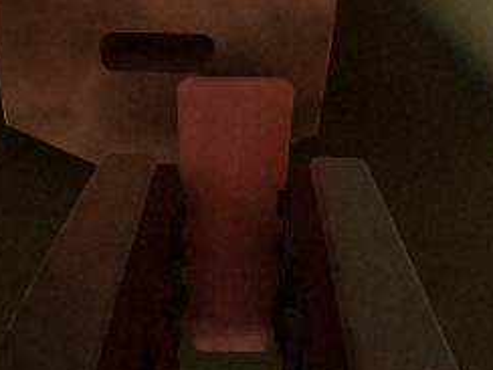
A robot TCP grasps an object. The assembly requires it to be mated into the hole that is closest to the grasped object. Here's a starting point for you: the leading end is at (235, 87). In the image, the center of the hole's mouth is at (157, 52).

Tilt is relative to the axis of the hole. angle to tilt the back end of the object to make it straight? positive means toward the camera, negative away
+8°
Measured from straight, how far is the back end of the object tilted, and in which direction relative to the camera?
8°, away from the camera
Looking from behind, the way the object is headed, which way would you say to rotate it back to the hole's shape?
Clockwise.
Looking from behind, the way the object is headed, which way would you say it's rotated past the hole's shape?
Counterclockwise.
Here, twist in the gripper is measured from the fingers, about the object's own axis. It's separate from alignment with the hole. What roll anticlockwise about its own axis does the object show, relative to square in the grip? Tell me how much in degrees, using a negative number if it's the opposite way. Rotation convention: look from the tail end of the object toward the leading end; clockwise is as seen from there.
0
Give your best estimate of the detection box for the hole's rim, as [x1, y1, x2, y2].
[99, 32, 214, 73]
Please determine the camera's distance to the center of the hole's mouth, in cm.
9.7 cm
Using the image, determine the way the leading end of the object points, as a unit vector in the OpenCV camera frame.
[-0.01, -0.86, 0.51]
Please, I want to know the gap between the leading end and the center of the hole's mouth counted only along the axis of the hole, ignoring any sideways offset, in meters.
0.0078
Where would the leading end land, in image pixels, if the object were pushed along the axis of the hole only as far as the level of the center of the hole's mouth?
(236, 52)
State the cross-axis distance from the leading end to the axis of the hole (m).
0.0102
